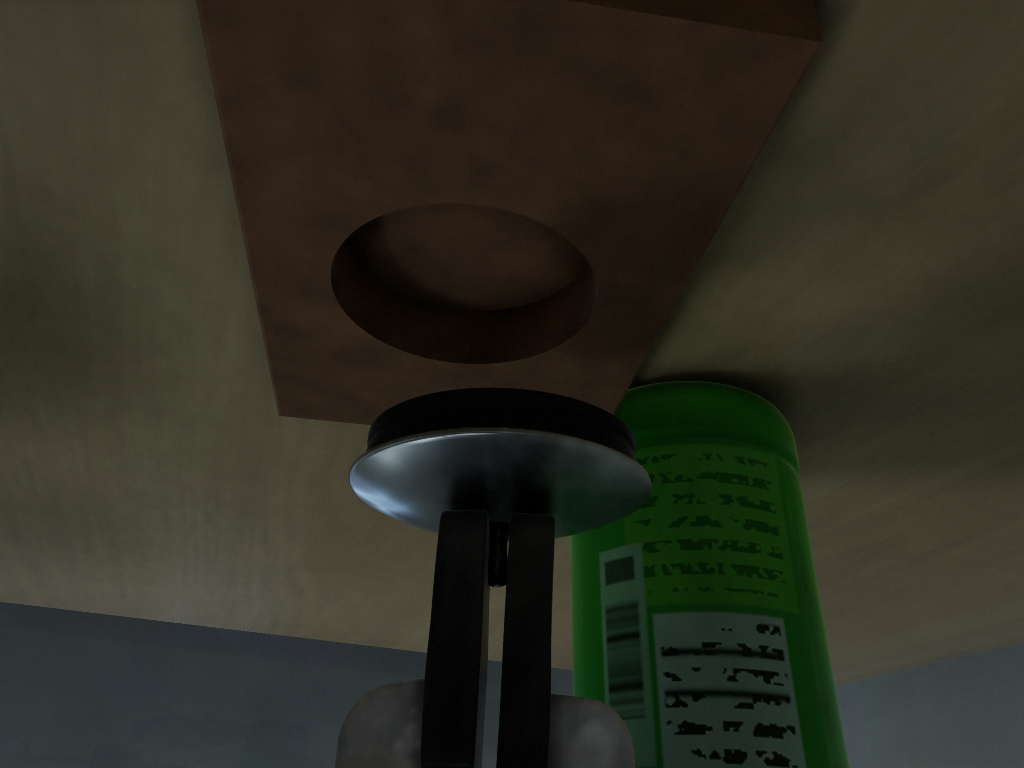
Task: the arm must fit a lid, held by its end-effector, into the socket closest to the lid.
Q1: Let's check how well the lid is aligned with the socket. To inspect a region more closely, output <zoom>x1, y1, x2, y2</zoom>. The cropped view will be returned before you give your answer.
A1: <zoom>250, 40, 830, 620</zoom>
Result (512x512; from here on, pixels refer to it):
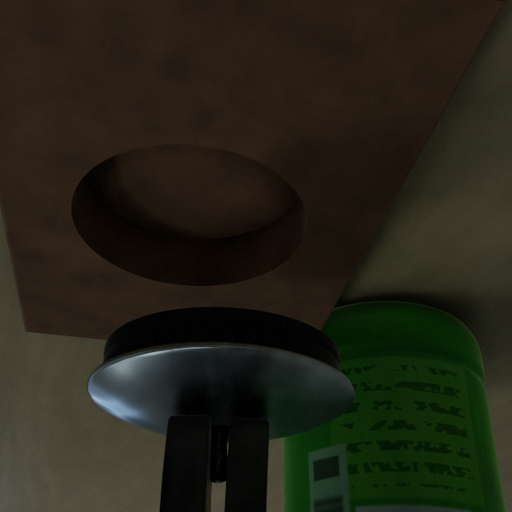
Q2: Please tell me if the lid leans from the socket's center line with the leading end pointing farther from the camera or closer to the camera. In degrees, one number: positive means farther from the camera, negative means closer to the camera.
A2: -3
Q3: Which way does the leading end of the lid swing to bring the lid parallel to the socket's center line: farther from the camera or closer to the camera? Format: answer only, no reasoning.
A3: farther
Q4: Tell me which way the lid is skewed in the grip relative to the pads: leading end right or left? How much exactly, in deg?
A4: left, 1°
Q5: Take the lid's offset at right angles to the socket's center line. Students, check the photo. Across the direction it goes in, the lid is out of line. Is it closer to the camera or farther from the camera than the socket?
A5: Closer
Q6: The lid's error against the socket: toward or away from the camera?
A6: Toward
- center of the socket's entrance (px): (189, 224)
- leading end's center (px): (222, 358)
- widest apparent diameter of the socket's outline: 236 px
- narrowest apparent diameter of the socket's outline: 140 px
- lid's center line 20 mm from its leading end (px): (218, 458)
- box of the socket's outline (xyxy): [71, 143, 306, 286]
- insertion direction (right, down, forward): [0.04, -0.86, 0.50]
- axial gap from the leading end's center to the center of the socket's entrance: 34.1 mm
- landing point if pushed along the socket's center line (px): (229, 218)
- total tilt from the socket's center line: 3°
